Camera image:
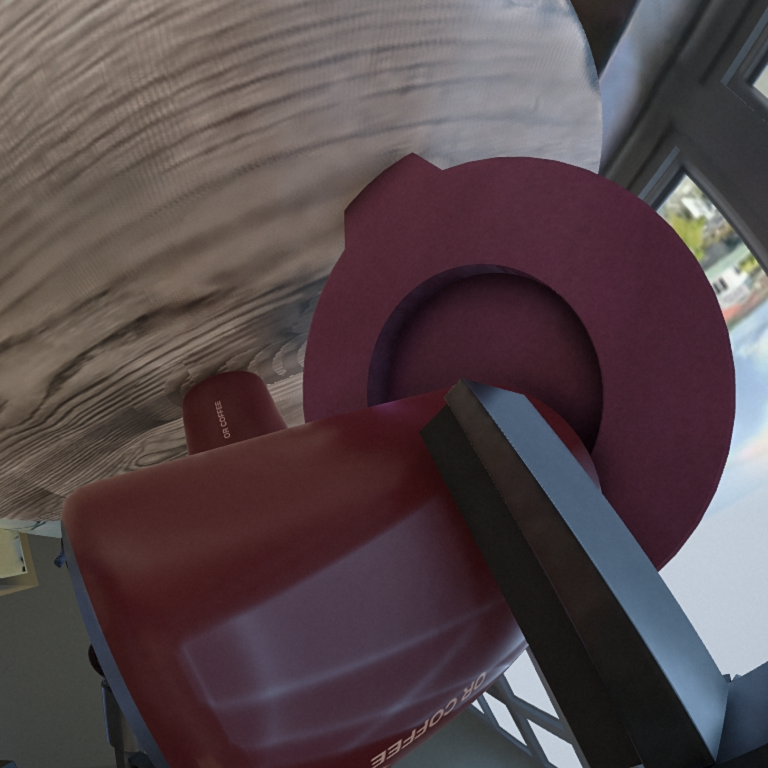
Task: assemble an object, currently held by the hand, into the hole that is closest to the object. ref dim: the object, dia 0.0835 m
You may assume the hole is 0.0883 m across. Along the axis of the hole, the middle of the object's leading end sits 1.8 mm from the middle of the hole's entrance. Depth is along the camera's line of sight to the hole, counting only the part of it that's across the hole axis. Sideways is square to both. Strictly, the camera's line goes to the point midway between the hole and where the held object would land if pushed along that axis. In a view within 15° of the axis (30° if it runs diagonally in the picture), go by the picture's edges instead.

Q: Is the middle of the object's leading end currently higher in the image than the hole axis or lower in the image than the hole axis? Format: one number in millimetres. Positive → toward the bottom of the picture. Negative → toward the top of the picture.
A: 36
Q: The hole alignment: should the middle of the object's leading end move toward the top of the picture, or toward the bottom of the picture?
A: Up
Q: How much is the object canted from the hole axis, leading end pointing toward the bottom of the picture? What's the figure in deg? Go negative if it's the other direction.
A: -0.6
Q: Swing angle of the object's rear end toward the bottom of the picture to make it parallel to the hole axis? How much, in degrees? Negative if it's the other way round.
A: -0.6
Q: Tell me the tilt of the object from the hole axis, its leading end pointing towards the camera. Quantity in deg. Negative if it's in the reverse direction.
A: 0.5
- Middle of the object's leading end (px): [477, 509]
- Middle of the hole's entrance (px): [468, 396]
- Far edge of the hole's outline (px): [374, 439]
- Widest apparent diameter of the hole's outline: 262 px
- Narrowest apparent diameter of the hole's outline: 234 px
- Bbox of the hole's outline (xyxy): [367, 264, 602, 525]
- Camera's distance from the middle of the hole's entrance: 13.3 cm
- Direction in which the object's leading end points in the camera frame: [0.62, -0.03, 0.78]
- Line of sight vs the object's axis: 31.1°
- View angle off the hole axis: 26.4°
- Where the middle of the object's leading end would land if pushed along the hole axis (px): [479, 507]
